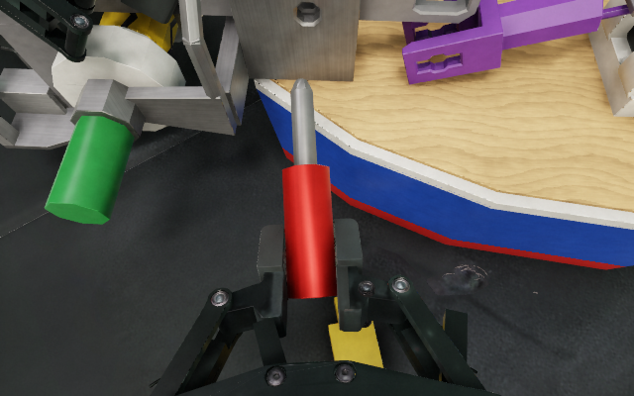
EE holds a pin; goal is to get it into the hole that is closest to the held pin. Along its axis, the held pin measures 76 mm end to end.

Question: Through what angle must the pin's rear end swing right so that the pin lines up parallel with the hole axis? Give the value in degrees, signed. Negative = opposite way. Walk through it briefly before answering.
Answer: Leading end at (301, 80)
50 mm back along its center line: (308, 217)
If it were straight, that would be at (288, 208)
The difference has a component of 22.4 px right
At about 3.08 px/mm, that's 22.4 / 3.08 = 7.3 mm
Its rear end leans asin(7.3 / 50) = 8° that way, so its leading end points left
=> -8

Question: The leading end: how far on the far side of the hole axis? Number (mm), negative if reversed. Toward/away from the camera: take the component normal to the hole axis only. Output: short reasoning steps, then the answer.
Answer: Leading end at (301, 80), hole at (308, 14)
Gap along the axis ≈ 30.9 mm
Pushed straight in, it lands at (307, 19)
Its miss has a component of 4.8 px away from the camera
Scale that way ≈ 2.11 px/mm
Offset = 4.8 / 2.11 = 2.3 mm
=> 2.3

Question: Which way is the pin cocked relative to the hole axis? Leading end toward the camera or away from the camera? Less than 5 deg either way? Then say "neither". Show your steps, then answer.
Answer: If it were straight, the pin would be seen about 50° from end-on
It's seen about 63° from end-on
Its rear end leans 63 - 50 = 13° away from the camera, so its leading end points toward the camera
=> Toward

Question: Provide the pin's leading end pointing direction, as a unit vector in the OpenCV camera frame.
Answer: [-0.06, -0.98, 0.17]
